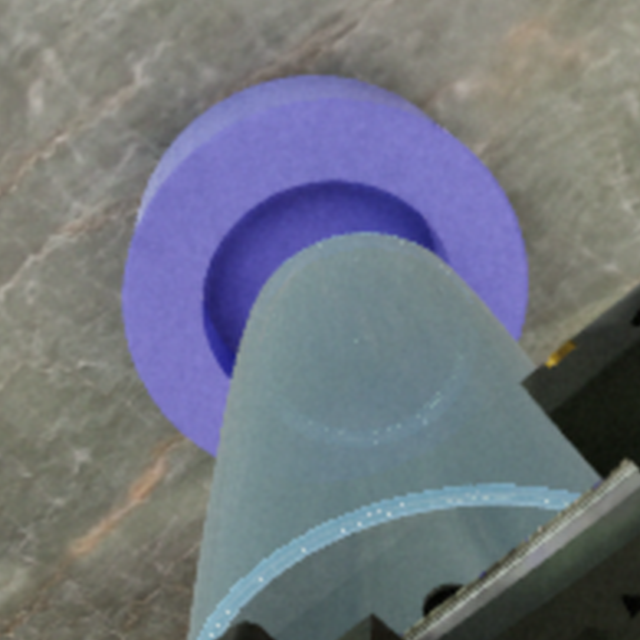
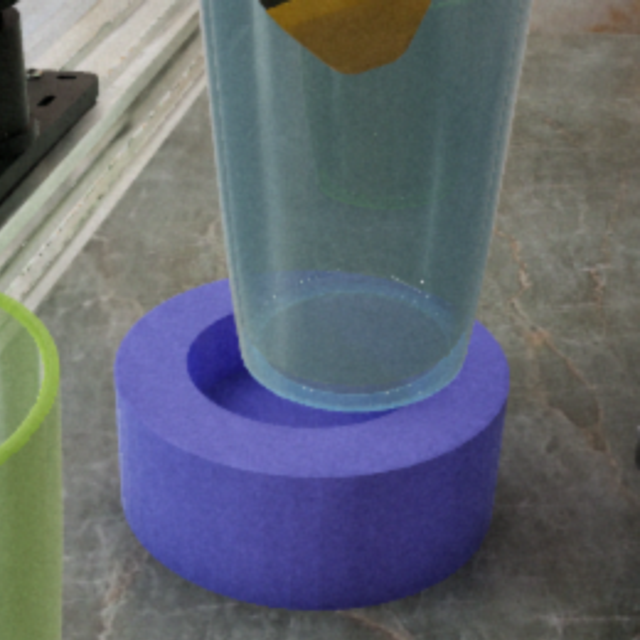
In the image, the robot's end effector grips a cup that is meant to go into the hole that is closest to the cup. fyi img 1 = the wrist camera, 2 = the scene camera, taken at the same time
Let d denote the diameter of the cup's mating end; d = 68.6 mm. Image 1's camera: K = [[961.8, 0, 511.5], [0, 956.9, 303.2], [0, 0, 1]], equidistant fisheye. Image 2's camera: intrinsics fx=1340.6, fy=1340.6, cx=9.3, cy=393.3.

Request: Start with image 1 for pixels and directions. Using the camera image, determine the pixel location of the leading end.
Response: (362,341)

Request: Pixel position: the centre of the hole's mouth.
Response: (330,305)

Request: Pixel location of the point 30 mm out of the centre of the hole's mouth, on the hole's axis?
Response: (345,349)

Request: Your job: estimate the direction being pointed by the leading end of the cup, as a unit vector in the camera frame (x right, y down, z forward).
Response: [-0.24, -0.37, 0.90]

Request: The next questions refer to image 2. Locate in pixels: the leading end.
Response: (351,348)

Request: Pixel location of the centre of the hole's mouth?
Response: (306,359)

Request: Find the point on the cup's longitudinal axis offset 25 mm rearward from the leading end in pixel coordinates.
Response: (353,275)

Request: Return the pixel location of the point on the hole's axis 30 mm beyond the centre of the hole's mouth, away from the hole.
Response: (309,270)

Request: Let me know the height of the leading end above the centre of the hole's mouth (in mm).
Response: 3.7

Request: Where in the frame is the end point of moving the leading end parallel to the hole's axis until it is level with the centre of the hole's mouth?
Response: (350,358)

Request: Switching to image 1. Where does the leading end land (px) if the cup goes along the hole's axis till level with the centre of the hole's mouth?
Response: (360,336)

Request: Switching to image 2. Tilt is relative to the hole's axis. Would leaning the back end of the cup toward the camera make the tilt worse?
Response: Yes

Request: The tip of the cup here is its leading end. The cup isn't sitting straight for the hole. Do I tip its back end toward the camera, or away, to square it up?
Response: Away

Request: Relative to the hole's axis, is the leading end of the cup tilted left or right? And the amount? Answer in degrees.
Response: 1° right

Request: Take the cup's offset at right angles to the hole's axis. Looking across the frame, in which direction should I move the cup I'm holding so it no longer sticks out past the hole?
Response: To the left.

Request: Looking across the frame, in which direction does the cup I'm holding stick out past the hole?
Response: To the right.

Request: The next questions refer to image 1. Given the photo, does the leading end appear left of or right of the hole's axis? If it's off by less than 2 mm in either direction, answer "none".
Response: Right

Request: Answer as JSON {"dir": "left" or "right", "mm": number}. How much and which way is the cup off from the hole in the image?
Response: {"dir": "right", "mm": 4.7}
